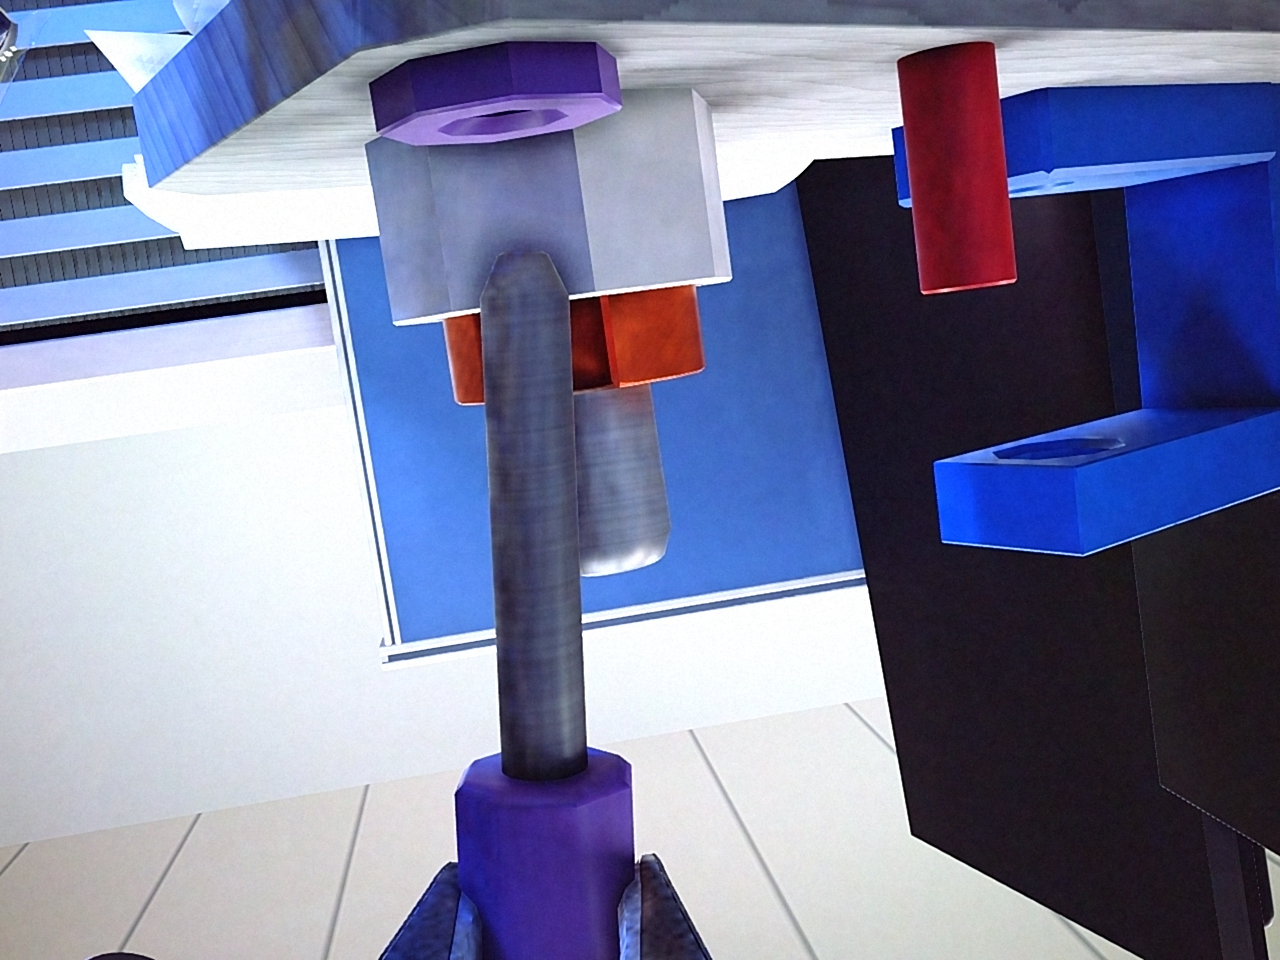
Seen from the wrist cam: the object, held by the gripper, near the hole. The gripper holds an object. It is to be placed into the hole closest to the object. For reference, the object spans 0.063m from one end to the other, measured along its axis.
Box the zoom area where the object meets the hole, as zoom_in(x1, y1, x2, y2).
zoom_in(260, 30, 870, 640)
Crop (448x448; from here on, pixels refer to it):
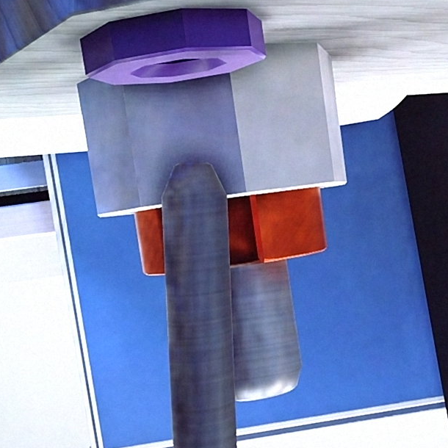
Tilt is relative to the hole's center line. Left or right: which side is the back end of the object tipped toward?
Left
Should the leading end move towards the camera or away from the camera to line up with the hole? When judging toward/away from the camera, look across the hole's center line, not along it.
away
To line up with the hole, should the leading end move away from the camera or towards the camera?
away
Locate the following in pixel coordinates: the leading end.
[192, 163]
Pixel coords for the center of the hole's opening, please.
[177, 68]
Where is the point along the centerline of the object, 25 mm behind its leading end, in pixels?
[202, 395]
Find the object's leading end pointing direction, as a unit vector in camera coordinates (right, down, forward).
[-0.04, -1.00, -0.09]
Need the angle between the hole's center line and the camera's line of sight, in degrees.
81°
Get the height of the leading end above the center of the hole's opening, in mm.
10 mm
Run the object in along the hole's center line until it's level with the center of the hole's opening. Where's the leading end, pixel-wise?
[178, 65]
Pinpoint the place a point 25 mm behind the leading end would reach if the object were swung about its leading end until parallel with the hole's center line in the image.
[226, 391]
